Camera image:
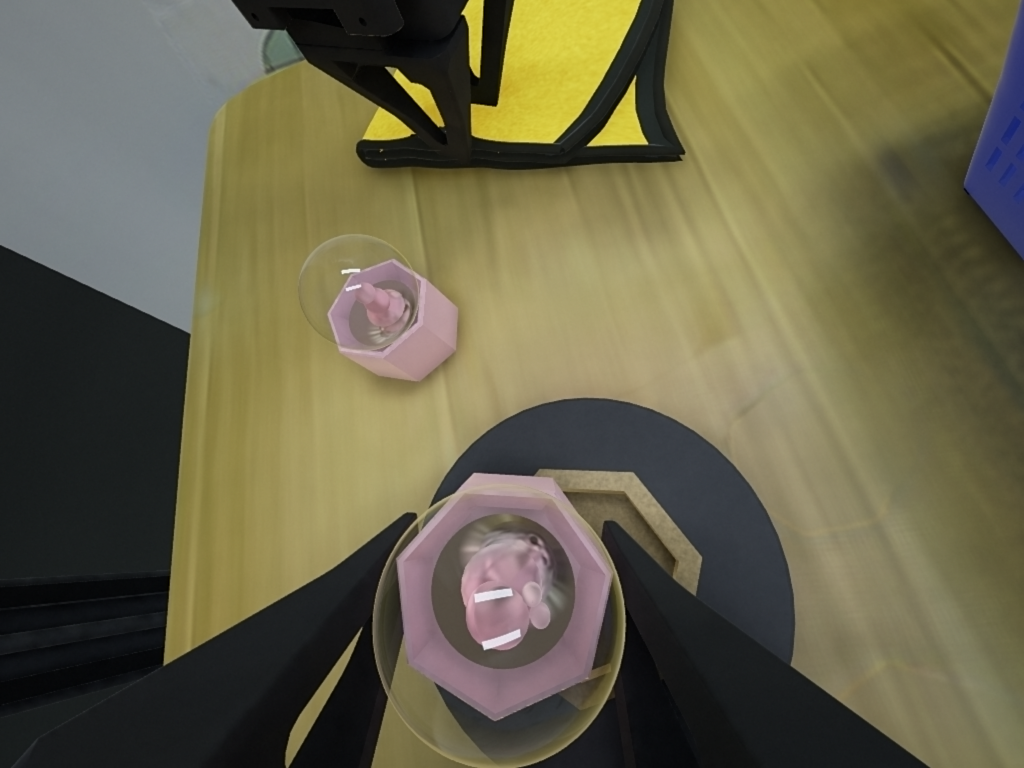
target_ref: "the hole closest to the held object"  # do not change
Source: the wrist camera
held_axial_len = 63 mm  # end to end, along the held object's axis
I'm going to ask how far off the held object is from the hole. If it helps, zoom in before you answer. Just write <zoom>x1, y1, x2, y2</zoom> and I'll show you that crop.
<zoom>320, 228, 860, 768</zoom>
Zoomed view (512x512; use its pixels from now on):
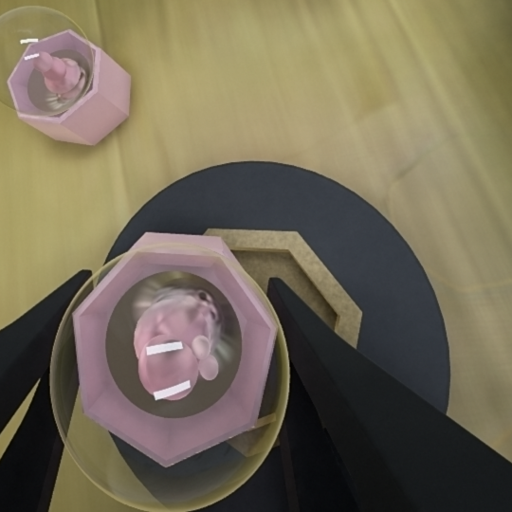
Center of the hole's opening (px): [249, 329]
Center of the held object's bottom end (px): [178, 316]
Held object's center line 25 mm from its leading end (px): [175, 335]
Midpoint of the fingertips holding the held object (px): [179, 290]
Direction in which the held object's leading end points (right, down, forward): [0.02, 0.22, 0.98]
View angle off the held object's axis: 9 degrees
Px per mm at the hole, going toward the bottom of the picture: 3.7
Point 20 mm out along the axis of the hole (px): [241, 334]

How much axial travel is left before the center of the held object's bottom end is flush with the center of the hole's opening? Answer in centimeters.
Can't tell exactly when looking along the axis: about 0.90 to 2.30 cm. A look from the side would settle it.
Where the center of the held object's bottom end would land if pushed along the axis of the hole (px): [187, 314]

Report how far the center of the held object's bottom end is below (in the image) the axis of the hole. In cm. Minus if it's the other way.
-0.38

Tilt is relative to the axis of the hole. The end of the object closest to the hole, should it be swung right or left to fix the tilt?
It should be swung right.

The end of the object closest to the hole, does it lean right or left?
It leans left.

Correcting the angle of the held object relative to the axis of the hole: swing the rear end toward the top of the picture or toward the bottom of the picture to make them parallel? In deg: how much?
7 degrees up

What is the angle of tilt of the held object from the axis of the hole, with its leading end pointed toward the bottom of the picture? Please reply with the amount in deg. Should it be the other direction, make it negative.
-7
